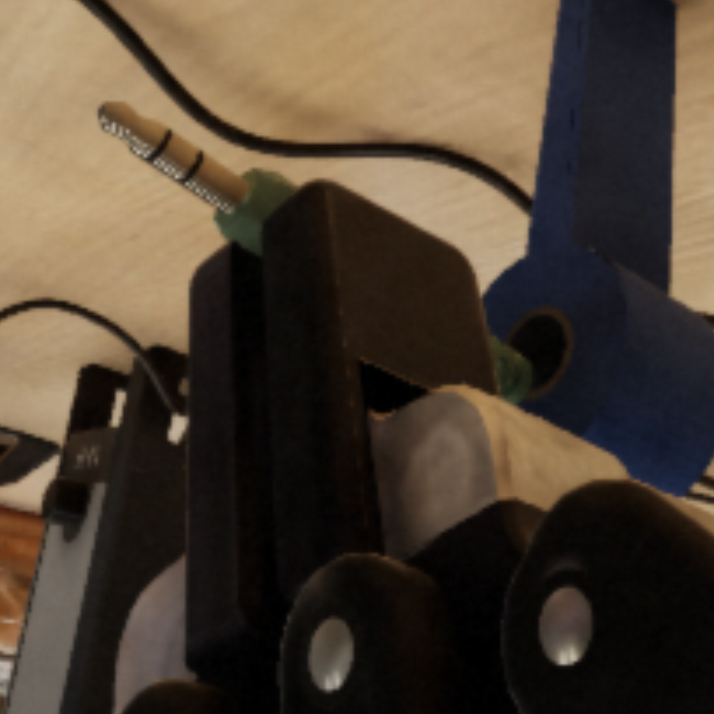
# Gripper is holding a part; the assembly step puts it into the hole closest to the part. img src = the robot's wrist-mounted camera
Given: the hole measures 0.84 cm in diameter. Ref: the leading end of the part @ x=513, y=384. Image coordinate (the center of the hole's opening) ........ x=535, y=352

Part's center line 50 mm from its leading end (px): x=111, y=114
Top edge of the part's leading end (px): x=528, y=360
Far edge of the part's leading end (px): x=499, y=377
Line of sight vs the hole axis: 46.5°
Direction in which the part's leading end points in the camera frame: [0.69, 0.57, 0.45]
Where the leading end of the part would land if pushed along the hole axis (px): x=528, y=392
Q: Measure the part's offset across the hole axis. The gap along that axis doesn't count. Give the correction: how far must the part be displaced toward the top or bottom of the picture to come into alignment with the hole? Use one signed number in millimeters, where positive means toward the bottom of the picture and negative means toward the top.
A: -4 mm
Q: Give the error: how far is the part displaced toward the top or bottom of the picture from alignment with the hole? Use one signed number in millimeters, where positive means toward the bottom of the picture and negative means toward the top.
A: +4 mm
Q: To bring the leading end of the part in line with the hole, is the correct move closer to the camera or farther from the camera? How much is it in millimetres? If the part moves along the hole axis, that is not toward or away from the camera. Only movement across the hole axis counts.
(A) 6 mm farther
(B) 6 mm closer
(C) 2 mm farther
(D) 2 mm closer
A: C
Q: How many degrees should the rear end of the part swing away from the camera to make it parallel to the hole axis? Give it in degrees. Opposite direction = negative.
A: -8.1
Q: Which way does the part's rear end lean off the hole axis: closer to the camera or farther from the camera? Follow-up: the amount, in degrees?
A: Farther, 8.1°
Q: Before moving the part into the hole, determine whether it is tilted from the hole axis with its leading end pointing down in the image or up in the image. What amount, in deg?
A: Down, 6.4°
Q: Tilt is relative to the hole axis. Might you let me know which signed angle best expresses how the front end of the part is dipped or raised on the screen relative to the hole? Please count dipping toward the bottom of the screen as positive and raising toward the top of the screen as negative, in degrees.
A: +6.4°
